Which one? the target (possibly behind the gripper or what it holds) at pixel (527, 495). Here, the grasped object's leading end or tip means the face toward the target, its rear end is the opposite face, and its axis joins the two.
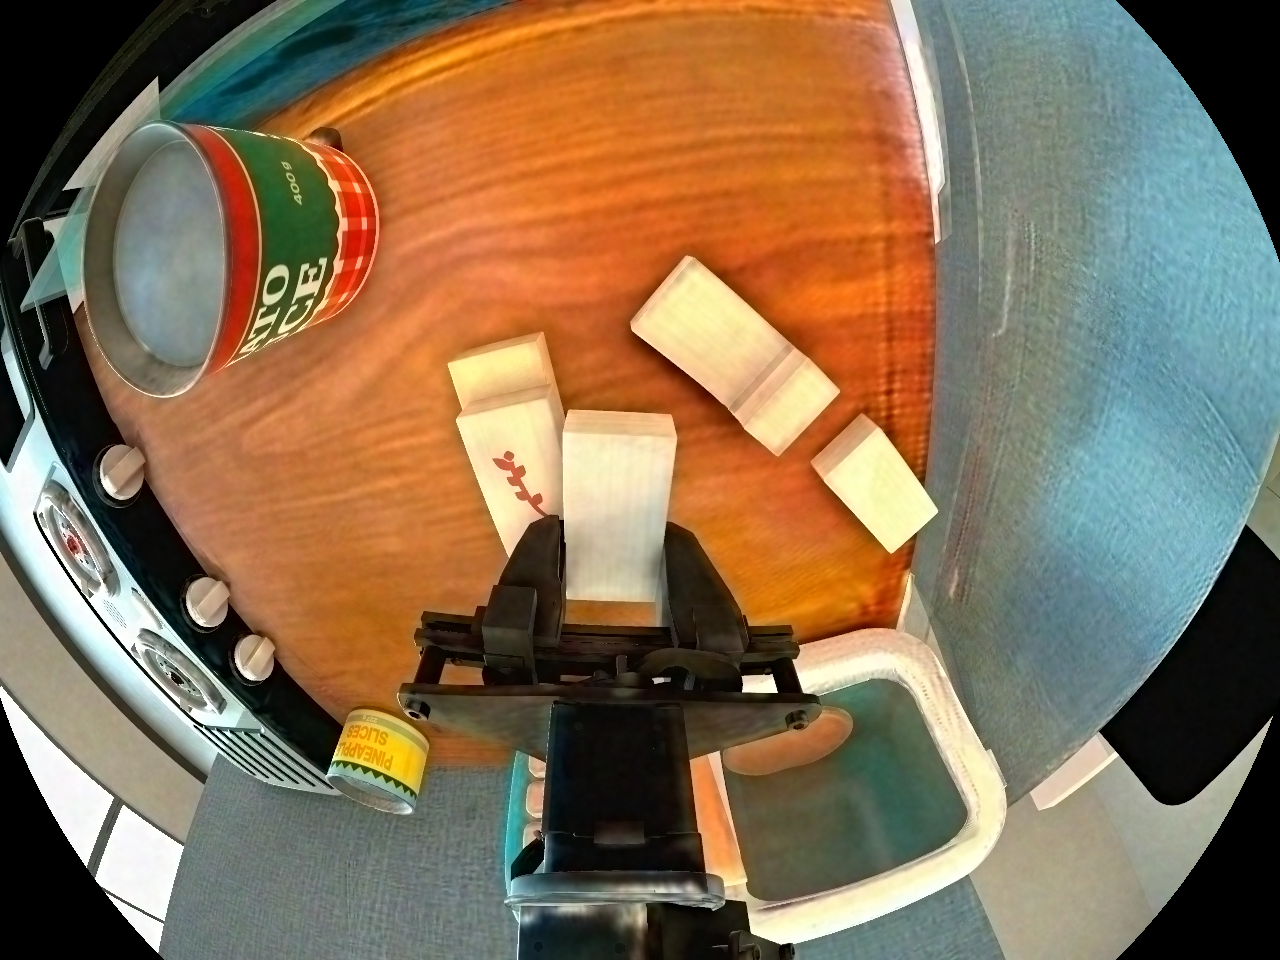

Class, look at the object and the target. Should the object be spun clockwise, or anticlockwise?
anticlockwise
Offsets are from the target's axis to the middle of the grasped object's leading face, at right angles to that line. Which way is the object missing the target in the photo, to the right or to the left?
It's missing it to the right.
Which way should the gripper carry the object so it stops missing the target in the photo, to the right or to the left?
It should carry it to the left.
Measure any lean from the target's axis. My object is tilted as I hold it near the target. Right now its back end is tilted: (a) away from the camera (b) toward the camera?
a
